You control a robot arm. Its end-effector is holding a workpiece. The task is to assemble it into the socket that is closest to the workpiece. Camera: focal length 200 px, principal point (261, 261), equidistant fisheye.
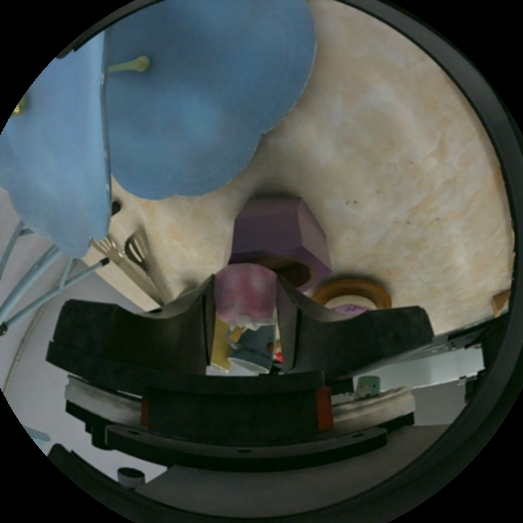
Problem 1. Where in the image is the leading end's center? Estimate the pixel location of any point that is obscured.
(245, 281)
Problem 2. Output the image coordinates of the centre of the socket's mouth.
(275, 277)
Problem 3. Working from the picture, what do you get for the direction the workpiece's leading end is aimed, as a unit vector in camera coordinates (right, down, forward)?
[-0.02, -0.80, 0.59]
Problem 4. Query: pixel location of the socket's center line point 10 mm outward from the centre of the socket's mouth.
(275, 289)
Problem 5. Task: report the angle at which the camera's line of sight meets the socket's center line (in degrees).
64°
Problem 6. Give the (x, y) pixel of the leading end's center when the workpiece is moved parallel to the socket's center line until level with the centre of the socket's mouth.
(246, 277)
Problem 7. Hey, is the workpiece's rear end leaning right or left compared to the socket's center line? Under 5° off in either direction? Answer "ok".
ok
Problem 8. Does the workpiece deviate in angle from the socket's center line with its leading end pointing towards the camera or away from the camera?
Away
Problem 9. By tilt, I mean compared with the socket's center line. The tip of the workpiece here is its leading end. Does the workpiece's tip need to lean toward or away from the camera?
It needs to lean toward the camera.
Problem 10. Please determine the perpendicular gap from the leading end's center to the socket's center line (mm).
23.7 mm
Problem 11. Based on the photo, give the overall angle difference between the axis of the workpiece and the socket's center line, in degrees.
6°
